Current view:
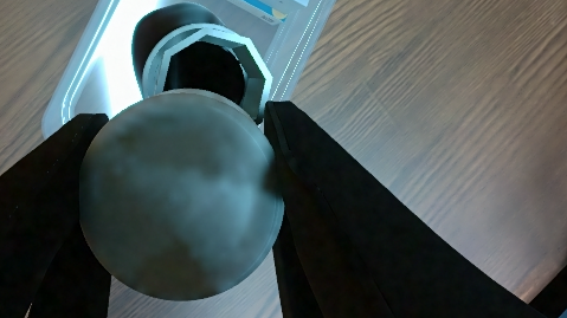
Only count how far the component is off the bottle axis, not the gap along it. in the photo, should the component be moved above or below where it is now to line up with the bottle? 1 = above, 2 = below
1

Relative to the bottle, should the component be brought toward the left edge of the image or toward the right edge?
It should be brought toward the right edge.

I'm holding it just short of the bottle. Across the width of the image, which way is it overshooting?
To the left.

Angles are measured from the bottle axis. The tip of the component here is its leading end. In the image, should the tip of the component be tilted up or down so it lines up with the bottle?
up

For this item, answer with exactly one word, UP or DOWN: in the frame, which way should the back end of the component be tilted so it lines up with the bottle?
DOWN

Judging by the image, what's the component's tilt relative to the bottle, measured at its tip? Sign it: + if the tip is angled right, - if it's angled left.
10°
